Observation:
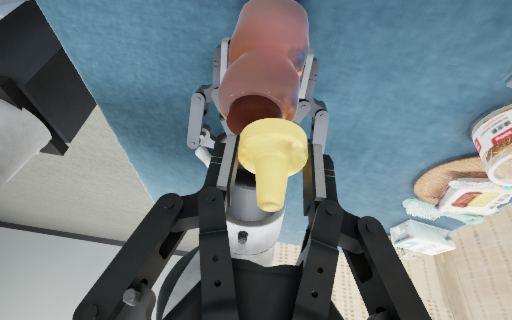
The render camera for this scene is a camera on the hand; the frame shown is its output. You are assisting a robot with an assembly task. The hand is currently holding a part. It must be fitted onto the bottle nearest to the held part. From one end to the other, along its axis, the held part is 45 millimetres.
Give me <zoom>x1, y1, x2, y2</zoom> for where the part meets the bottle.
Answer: <zoom>200, 50, 360, 210</zoom>
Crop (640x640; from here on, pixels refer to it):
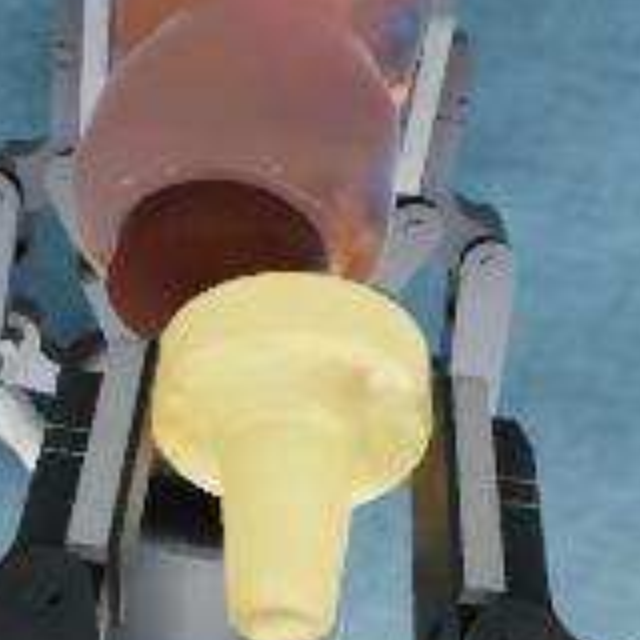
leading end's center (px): (293, 366)
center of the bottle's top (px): (213, 300)
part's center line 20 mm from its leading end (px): (286, 473)
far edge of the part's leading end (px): (276, 444)
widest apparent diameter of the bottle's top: 219 px
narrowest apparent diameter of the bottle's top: 146 px
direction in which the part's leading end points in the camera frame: [0.08, -0.81, 0.58]
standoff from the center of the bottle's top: 14.6 mm
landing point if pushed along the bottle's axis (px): (302, 297)

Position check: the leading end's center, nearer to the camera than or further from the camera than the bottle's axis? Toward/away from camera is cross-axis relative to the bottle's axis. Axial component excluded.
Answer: nearer

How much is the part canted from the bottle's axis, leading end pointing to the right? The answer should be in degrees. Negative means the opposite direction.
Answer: -3

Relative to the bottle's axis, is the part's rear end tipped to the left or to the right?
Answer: right

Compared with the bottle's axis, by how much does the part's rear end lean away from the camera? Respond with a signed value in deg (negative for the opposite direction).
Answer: -1
